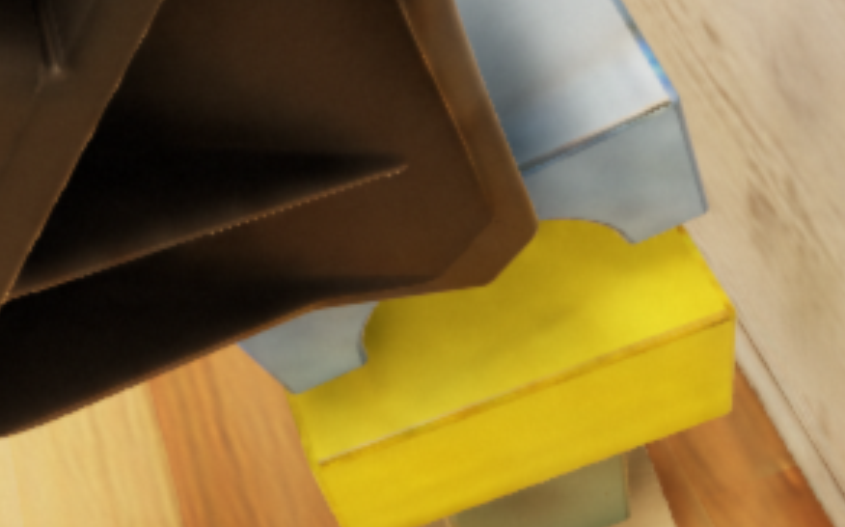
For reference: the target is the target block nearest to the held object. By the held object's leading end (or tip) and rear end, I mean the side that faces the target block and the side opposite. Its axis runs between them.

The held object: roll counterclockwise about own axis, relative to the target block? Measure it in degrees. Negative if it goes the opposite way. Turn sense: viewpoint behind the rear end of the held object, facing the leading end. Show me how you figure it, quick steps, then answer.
Across its leading end, its midline runs from [264, 310] to [663, 126]
Matched to the target block, that would run from [266, 315] to [660, 121]
So it's rolled about 2° clockwise
=> -2
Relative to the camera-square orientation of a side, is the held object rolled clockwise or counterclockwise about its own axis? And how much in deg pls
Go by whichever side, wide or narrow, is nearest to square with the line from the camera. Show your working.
Across its leading end, its midline runs from [264, 310] to [663, 126]
Square to the camera, that would run from [273, 331] to [649, 106]
So it's rolled about 7° clockwise
=> 7° clockwise
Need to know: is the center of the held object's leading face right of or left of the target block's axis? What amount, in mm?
0.8 mm left
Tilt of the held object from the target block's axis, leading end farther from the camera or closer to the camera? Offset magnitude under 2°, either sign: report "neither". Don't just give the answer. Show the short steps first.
Leading end at [457, 221]
10 mm back along its center line: [436, 188]
If it were straight, that would be at [447, 180]
The difference has a component of 5.4 px closer to the camera
At about 6.05 px/mm, that's 5.4 / 6.05 = 0.9 mm
Its rear end leans asin(0.9 / 10) = 5° that way, so its leading end points farther from the camera
=> Farther
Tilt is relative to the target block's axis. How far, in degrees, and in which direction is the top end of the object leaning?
9° to the left
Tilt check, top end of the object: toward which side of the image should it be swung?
Right
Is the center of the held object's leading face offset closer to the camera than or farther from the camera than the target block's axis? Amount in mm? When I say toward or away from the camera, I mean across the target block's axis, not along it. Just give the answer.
10.1 mm farther
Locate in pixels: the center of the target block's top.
[482, 305]
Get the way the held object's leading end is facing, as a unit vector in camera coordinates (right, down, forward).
[0.42, 0.46, 0.78]
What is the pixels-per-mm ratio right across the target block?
7.4
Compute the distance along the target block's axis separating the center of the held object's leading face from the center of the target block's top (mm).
6.5
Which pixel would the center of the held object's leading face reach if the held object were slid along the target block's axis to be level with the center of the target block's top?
[462, 246]
